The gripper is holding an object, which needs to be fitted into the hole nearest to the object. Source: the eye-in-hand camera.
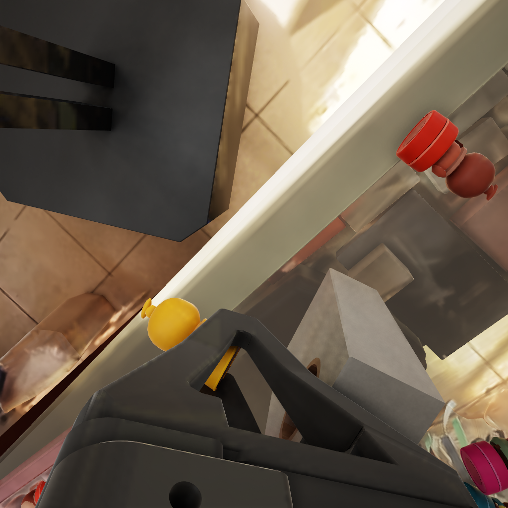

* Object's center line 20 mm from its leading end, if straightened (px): (179, 333)
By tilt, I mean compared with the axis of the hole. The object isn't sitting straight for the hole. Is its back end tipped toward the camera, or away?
Away
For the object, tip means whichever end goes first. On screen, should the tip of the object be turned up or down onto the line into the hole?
up
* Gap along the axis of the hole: 25.3 mm
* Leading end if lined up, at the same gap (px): (229, 365)
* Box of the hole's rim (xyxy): [281, 364, 317, 440]
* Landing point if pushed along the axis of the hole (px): (300, 394)
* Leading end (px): (232, 359)
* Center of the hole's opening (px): (299, 400)
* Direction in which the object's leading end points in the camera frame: [0.87, 0.48, -0.13]
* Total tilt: 6°
